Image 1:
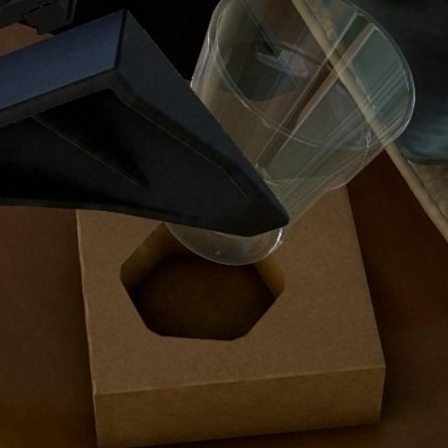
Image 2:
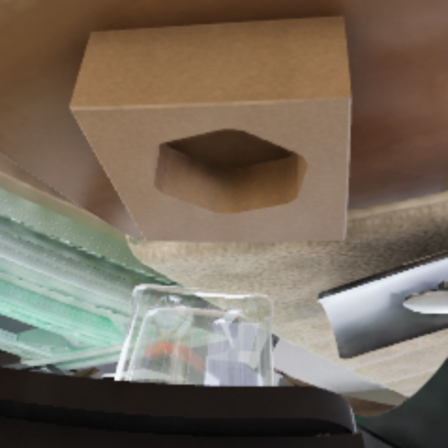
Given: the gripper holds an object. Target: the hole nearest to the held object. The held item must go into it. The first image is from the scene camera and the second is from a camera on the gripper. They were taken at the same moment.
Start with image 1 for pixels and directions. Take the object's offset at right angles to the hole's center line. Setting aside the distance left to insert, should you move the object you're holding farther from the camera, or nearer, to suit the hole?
Farther
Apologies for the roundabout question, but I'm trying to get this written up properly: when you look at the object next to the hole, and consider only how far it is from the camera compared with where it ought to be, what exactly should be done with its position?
Move it farther from the camera
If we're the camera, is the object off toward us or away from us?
toward us
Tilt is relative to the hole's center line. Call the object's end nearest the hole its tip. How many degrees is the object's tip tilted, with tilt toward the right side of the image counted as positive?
-21.5°
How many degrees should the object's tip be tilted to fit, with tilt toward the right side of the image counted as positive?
21.5°
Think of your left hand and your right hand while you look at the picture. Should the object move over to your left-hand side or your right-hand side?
It should move over to the left-hand side.
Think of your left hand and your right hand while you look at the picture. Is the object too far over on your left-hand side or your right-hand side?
It's too far over on the right-hand side.
